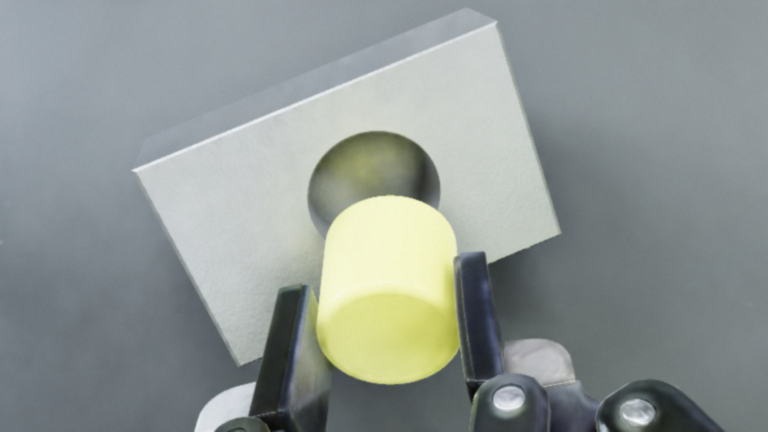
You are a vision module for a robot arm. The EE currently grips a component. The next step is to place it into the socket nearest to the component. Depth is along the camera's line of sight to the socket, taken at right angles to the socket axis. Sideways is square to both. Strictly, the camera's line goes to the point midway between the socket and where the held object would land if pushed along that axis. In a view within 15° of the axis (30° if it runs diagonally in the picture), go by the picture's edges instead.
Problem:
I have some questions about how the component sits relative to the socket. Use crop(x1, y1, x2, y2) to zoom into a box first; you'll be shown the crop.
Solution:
crop(220, 60, 560, 400)
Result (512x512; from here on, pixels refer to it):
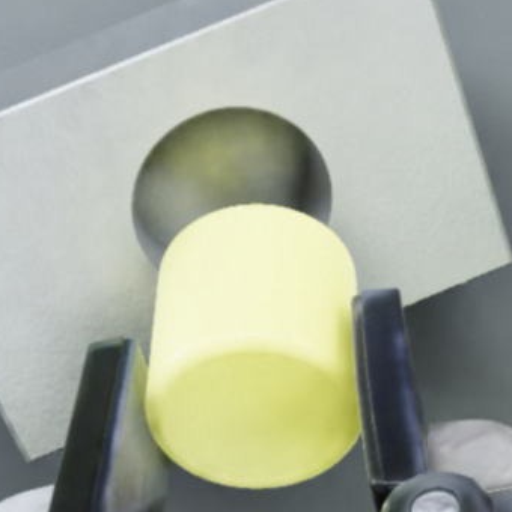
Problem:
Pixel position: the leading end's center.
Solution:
[257, 283]
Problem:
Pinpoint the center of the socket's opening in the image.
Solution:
[233, 205]
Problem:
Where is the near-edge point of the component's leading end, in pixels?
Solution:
[219, 209]
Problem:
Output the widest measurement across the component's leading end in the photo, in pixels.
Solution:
196
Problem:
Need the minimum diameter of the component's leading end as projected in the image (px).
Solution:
151
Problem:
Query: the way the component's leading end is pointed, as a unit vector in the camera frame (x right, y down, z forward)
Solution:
[0.02, -0.61, 0.80]
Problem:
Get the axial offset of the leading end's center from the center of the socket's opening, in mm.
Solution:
8.0
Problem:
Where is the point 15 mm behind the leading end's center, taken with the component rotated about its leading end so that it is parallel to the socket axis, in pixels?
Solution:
[274, 324]
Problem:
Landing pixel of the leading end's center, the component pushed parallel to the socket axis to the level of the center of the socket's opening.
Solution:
[248, 263]
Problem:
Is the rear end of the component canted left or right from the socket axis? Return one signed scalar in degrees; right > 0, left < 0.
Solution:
-15
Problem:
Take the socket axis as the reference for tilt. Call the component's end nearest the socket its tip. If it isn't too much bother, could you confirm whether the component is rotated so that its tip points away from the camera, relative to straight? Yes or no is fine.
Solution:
No
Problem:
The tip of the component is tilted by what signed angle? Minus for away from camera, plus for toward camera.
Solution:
+11°
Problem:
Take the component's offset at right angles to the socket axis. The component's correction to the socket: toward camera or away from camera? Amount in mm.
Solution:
Toward camera, 10.5 mm.
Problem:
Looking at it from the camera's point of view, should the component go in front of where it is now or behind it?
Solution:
front
